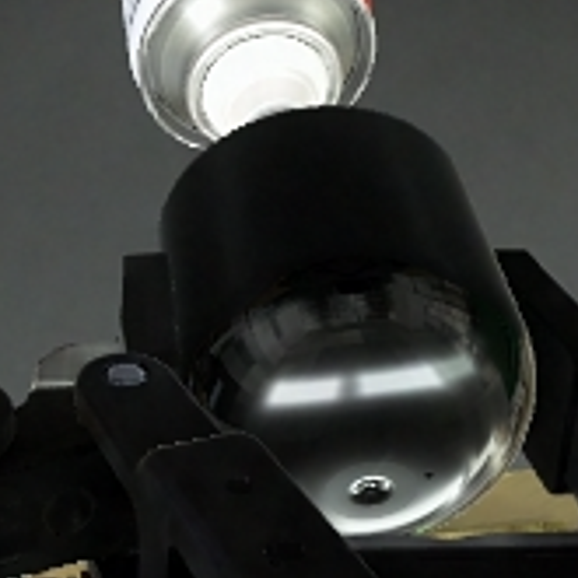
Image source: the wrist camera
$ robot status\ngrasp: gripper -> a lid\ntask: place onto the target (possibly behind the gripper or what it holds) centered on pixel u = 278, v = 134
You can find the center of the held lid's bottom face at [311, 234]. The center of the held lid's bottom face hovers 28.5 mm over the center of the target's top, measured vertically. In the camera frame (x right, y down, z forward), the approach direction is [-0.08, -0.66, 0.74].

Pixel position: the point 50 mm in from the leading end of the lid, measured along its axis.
[367, 475]

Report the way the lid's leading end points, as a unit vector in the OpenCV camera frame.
[-0.01, -0.63, 0.78]

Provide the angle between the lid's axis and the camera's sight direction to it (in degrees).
41°

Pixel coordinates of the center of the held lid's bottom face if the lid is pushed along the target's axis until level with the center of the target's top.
[280, 133]

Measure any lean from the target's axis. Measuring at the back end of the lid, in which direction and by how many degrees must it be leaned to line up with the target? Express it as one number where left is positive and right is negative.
-2°

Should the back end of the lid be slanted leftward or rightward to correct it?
It should be slanted rightward.

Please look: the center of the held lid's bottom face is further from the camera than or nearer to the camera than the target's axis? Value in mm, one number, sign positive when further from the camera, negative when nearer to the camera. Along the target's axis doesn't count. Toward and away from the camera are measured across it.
-0.1

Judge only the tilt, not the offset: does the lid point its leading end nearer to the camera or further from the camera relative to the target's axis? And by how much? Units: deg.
Further, 4°

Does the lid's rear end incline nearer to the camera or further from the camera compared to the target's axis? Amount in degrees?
Nearer, 4°

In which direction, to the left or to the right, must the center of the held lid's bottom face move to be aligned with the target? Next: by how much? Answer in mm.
Left, 0.5 mm
